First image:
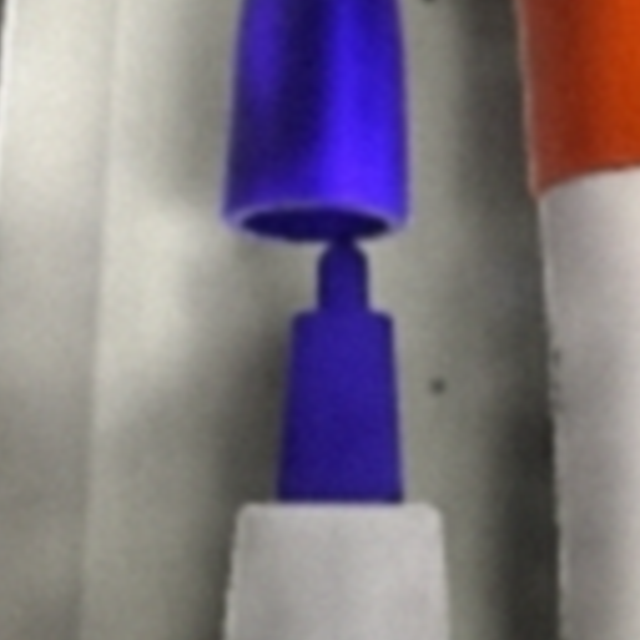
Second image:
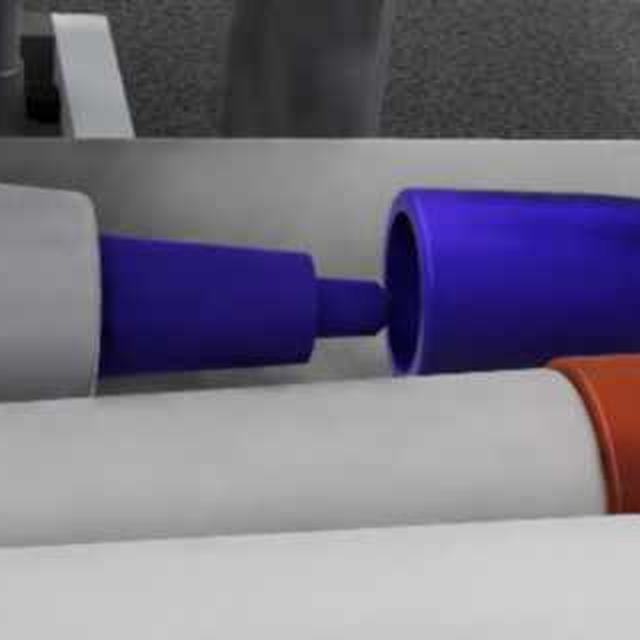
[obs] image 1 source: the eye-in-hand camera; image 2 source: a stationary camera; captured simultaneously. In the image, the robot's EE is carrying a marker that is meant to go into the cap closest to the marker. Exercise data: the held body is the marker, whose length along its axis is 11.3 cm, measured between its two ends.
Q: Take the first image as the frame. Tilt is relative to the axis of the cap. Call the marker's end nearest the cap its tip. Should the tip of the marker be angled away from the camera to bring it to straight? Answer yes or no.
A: no
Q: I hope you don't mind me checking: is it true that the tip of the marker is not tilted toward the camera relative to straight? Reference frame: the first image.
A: Yes
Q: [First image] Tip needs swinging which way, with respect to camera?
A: Toward the camera.
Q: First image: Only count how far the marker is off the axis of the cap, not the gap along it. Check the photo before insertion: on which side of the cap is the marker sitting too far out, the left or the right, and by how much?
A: The right, 2 mm
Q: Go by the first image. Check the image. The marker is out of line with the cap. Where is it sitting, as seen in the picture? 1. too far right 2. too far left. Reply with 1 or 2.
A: 1
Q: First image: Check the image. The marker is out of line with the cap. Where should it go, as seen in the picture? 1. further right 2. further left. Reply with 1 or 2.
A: 2
